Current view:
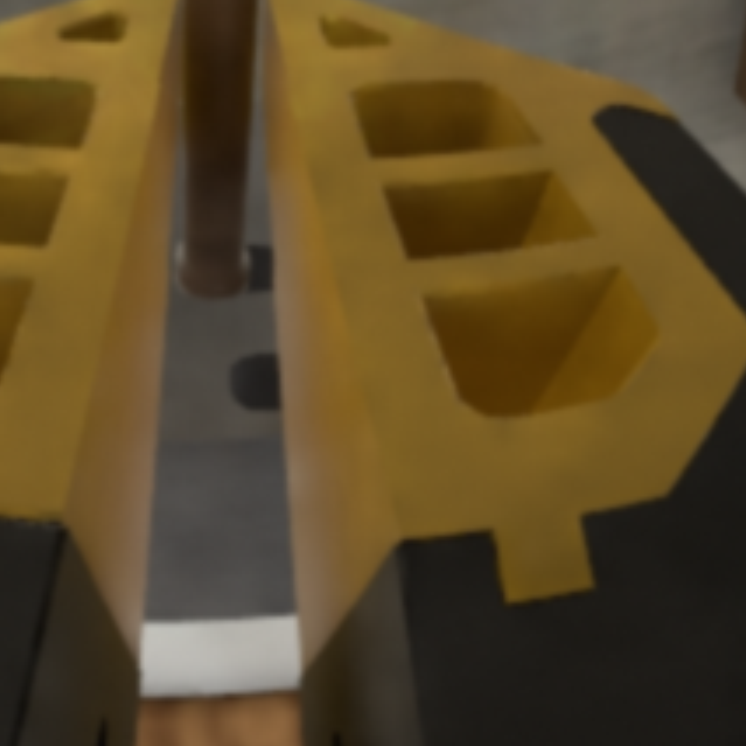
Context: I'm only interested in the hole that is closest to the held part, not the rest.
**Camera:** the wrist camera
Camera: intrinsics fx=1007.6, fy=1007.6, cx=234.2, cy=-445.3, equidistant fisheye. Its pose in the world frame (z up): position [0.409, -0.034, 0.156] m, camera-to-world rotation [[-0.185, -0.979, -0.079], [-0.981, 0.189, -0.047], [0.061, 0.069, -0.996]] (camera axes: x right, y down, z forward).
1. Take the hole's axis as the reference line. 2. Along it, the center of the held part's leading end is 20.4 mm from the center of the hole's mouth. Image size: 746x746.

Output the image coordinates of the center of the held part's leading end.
[212, 276]
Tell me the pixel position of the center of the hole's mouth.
[270, 381]
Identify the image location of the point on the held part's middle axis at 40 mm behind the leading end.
[219, 27]
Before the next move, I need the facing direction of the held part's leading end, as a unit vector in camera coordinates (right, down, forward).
[-0.03, 0.97, 0.24]
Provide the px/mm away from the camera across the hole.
5.6
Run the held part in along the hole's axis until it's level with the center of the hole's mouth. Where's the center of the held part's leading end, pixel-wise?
[210, 381]
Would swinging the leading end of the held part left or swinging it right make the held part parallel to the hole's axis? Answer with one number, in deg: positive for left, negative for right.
-0.8
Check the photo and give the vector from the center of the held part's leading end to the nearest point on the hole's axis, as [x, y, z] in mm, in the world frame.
[-1.5, -7.2, 0.4]
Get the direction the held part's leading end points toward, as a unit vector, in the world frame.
[-0.96, 0.20, -0.18]
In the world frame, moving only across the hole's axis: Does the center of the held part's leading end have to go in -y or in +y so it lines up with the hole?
-y
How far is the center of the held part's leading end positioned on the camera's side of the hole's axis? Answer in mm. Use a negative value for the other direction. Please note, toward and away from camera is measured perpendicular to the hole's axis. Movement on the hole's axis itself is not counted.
0.3
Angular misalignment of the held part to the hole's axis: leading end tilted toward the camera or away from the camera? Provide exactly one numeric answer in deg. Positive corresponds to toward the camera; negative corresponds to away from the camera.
-10.2
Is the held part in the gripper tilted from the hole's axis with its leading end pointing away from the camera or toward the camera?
away
